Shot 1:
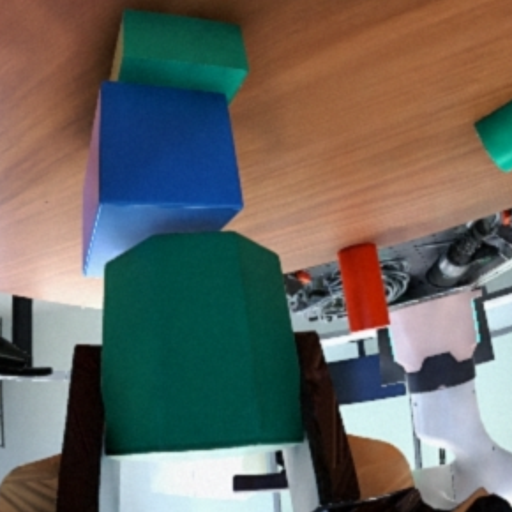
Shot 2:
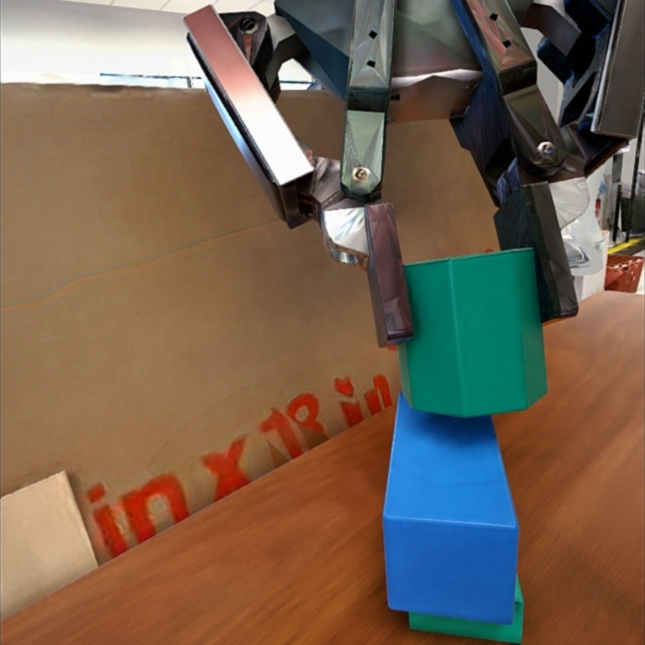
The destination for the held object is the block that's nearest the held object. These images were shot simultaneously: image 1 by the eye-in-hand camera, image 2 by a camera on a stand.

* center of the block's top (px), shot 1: (145, 251)
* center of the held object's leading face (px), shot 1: (191, 274)
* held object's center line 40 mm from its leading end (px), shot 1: (205, 455)
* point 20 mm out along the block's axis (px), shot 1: (150, 331)
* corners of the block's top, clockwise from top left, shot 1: (98, 202), (246, 208), (173, 278), (81, 277)
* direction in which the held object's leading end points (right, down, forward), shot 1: [-0.06, -0.78, 0.62]
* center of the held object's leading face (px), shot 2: (471, 395)
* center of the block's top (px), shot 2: (444, 441)
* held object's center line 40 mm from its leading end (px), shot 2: (457, 258)
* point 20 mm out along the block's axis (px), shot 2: (443, 377)
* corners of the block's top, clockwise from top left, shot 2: (398, 389), (486, 390), (521, 528), (381, 516)
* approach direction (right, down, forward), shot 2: [0.10, 0.94, 0.32]
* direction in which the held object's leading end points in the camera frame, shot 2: [0.13, 0.99, 0.09]
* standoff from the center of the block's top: 8.7 mm
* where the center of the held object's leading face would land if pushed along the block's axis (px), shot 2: (471, 421)
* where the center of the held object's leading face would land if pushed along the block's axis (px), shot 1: (188, 238)

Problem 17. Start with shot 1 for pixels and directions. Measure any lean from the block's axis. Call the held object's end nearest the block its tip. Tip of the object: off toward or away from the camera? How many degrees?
Away, 14°

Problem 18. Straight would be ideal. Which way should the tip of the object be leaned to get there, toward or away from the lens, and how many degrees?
Toward the lens, 14°

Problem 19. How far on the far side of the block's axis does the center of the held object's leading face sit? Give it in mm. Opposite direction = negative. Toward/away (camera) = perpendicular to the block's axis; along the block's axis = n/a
-8.5

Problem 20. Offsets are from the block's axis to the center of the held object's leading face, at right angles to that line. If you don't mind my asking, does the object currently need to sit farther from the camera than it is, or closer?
farther

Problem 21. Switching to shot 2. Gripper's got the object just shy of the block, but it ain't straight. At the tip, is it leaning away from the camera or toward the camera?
Toward

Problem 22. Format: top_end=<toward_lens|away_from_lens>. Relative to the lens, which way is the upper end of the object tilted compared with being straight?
top_end=away_from_lens

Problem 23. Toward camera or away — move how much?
11.3 mm toward the camera.
